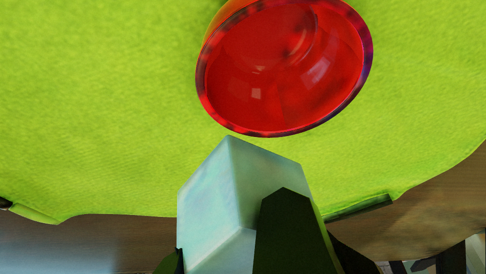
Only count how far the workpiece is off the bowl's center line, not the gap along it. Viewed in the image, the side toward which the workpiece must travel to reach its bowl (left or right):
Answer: Right

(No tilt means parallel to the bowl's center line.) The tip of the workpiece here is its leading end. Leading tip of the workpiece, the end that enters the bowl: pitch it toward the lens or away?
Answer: Toward the lens

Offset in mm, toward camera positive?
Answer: -11.5 mm

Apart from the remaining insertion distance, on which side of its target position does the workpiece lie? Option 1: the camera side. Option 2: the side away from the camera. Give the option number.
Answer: 2

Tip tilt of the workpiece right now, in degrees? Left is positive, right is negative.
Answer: +2°
